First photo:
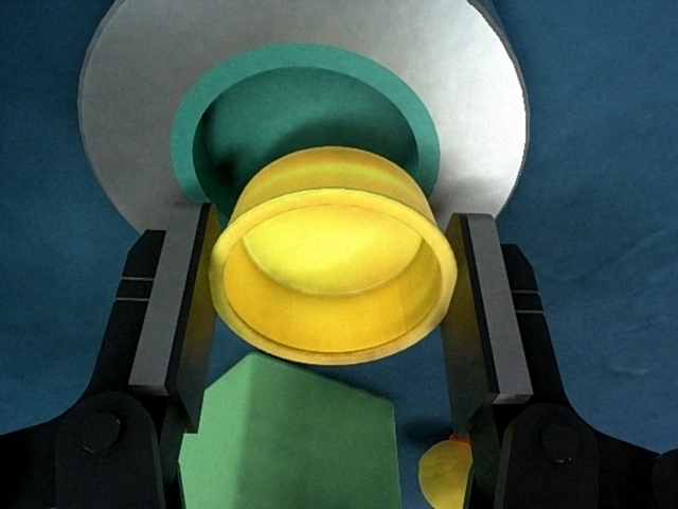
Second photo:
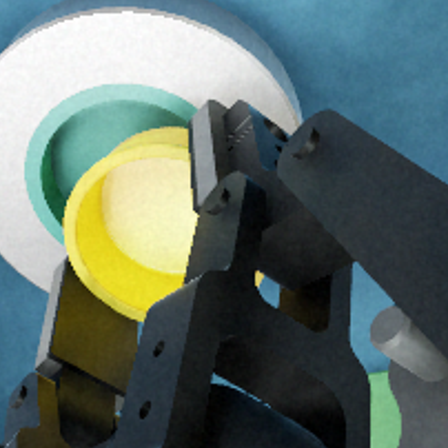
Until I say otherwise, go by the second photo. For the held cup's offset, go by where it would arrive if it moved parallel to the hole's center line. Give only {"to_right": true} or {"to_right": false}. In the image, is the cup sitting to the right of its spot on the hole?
{"to_right": true}
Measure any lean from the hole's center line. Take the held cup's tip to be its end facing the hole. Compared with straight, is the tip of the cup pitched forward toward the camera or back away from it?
The tip is pitched back away from the camera.
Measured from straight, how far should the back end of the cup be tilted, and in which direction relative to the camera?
3°, away from the camera
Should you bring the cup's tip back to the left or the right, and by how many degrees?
The left, 4°
